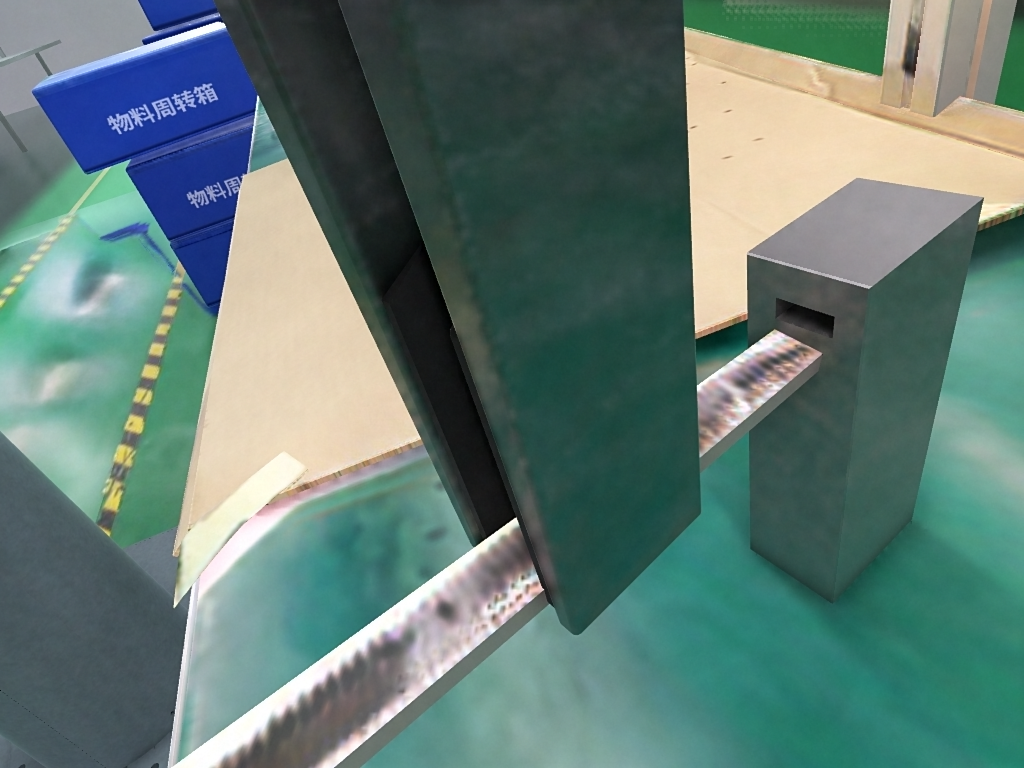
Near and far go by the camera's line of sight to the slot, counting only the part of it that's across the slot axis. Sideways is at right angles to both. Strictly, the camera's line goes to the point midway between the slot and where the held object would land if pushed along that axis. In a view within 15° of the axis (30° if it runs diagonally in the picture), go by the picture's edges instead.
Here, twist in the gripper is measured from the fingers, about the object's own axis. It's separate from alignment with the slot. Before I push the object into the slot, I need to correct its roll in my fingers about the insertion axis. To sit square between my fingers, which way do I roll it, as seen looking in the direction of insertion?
Counterclockwise

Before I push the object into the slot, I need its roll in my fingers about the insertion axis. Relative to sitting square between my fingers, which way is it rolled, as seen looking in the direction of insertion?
Clockwise

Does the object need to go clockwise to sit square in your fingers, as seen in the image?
No

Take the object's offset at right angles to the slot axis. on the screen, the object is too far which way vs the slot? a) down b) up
a

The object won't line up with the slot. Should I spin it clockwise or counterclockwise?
Spin it 5° counterclockwise.

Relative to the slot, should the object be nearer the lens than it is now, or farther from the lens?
Nearer

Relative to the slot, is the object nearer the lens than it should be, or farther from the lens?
Farther

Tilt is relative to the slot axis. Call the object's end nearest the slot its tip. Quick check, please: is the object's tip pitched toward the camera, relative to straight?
No

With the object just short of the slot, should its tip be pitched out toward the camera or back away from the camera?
Out toward the camera
